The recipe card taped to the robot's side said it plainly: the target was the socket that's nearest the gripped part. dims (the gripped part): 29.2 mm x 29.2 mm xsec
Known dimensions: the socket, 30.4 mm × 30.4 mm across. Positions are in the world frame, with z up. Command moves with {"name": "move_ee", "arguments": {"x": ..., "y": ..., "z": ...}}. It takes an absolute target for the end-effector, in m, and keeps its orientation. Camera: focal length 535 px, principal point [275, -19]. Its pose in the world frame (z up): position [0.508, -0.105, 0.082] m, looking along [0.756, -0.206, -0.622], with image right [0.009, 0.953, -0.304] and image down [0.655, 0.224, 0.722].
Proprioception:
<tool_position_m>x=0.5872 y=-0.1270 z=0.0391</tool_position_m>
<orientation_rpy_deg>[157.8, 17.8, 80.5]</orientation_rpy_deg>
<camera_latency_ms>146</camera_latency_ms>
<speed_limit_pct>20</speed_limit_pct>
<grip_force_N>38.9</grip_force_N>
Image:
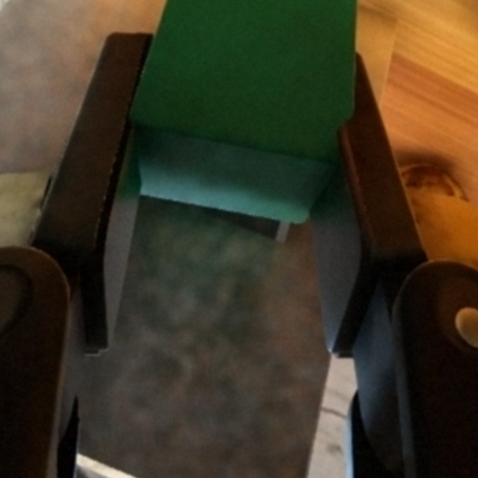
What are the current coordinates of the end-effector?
x=0.5872 y=-0.1270 z=0.0391

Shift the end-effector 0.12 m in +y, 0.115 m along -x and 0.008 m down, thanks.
{"name": "move_ee", "arguments": {"x": 0.4722, "y": -0.0070, "z": 0.0311}}

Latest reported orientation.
[157.8, 17.8, 80.5]

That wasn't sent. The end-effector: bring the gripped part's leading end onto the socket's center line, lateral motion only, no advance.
{"name": "move_ee", "arguments": {"x": 0.5872, "y": -0.1270, "z": 0.0383}}
